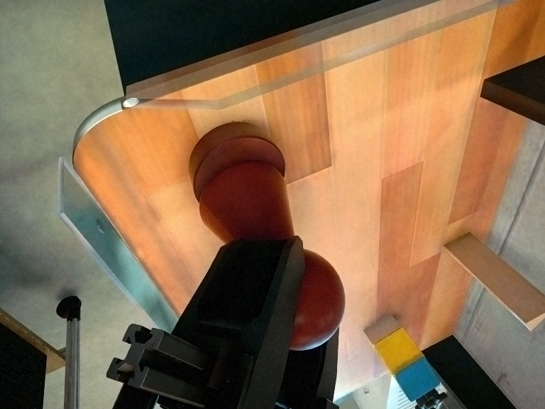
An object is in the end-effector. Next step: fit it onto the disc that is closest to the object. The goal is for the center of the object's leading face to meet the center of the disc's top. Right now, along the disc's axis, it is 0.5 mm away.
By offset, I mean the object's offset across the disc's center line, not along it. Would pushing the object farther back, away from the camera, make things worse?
Yes
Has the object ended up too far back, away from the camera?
Yes
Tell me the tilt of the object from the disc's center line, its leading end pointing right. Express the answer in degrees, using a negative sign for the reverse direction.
0
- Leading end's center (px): (243, 199)
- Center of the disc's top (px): (242, 180)
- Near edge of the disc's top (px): (221, 143)
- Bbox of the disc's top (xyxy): [193, 136, 286, 218]
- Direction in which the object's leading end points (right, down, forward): [-0.37, -0.59, 0.72]
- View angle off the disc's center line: 39°
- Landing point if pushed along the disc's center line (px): (243, 199)
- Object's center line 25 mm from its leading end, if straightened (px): (264, 238)
